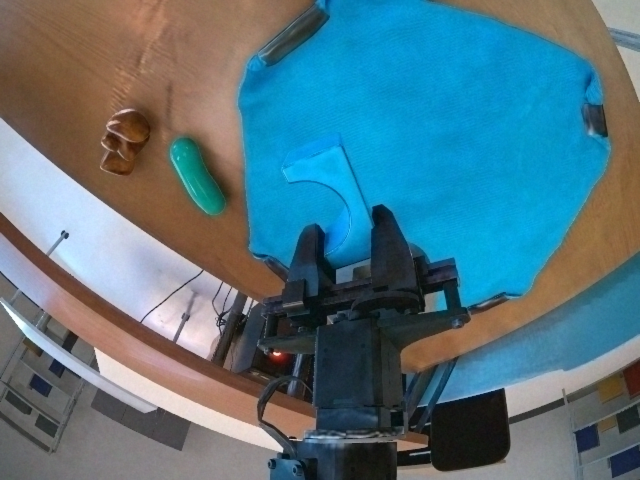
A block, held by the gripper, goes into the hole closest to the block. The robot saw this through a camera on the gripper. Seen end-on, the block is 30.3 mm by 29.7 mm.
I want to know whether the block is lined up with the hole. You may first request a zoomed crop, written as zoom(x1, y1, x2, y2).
zoom(230, 80, 520, 370)
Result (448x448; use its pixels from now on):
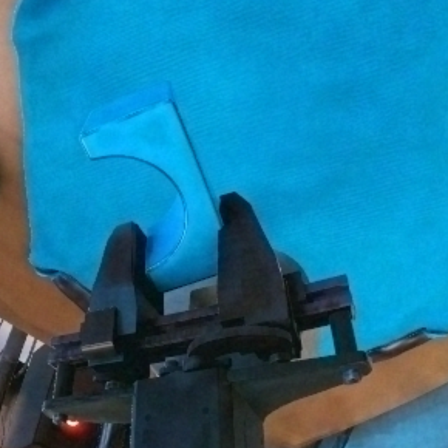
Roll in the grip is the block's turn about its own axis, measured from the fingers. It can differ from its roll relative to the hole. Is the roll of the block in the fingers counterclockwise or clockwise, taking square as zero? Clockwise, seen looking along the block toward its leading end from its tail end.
counterclockwise
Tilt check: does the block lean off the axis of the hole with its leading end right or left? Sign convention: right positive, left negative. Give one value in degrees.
-5
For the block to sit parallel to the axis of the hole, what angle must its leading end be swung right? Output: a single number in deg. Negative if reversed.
5
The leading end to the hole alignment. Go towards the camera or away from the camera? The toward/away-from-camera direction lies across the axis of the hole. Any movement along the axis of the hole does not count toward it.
away
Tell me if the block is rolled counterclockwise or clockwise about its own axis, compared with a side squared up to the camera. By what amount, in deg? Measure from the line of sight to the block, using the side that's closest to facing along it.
clockwise, 8°
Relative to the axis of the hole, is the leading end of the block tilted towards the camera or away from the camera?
towards
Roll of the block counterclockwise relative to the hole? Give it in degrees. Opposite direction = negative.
11
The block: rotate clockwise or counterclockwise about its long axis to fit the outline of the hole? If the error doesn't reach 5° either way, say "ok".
clockwise
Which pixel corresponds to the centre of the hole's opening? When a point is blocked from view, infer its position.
[222, 309]
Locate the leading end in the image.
[194, 259]
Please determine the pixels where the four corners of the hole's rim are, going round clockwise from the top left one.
[190, 290], [256, 274], [258, 332], [185, 346]
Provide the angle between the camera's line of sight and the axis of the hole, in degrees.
45°
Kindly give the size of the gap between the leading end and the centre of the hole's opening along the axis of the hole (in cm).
3.15 cm
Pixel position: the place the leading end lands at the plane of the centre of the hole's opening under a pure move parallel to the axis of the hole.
[223, 313]
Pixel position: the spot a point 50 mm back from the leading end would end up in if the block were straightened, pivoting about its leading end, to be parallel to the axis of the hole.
[130, 145]
